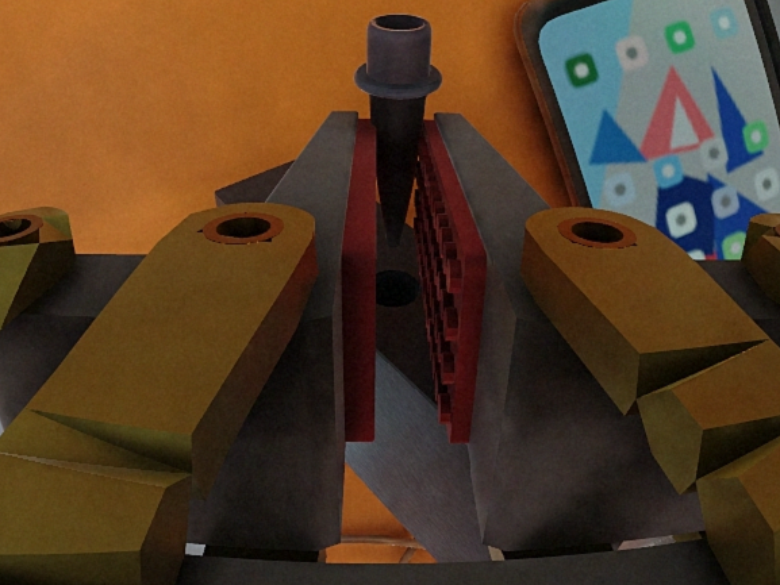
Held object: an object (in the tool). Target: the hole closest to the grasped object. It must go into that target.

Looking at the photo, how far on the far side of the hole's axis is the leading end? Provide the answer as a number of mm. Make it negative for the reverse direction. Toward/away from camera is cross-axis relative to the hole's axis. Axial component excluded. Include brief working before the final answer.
Leading end at [393, 244], hole at [392, 288]
Gap along the axis ≈ 5.6 mm
Pushed straight in, it lands at [392, 268]
Its miss has a component of 19.8 px away from the camera
Scale that way ≈ 3.6 px/mm
Offset = 19.8 / 3.6 = 5.5 mm
So: 5.5
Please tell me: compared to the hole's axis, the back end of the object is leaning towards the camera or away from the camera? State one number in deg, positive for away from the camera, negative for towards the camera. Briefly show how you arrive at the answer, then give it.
If it were straight, the object would be seen about 51° from end-on
It's seen about 53° from end-on
Its back end leans 53 - 51 = 2° away from the camera, so its leading end points towards the camera
So: 2
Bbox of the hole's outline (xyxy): [365, 269, 420, 307]
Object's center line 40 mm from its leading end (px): [399, 32]
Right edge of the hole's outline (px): [420, 288]
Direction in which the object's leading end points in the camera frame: [-0.01, 0.79, 0.62]
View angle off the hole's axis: 48 degrees
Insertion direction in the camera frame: [-0.01, 0.77, 0.63]
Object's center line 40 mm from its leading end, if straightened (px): [398, 34]
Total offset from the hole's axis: 5.5 mm
